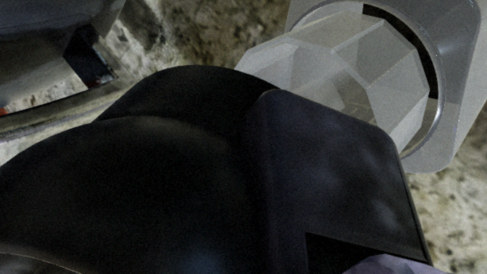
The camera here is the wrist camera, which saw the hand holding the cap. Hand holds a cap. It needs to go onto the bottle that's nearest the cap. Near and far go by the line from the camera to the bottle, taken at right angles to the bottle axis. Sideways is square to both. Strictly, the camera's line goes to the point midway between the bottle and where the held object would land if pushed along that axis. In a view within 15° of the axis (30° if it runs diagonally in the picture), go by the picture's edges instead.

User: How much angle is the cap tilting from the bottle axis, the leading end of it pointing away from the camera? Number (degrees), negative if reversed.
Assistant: +1.0
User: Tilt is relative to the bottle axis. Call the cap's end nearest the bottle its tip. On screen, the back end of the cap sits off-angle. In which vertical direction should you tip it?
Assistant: Up
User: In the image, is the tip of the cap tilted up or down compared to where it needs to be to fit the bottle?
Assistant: up
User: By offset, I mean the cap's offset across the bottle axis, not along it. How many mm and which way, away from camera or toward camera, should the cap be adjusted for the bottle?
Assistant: 2 mm away from the camera.
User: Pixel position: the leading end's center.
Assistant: [228, 185]
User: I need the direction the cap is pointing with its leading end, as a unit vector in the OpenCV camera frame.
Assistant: [0.34, -0.49, 0.80]
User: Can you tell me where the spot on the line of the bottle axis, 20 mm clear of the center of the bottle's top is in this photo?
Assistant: [248, 165]
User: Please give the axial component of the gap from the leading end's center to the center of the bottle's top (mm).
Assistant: 30 mm
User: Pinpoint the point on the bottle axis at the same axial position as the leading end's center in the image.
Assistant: [218, 188]
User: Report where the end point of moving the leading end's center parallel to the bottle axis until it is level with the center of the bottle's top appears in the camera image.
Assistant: [306, 125]
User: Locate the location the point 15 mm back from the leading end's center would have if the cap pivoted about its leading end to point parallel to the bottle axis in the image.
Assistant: [171, 229]
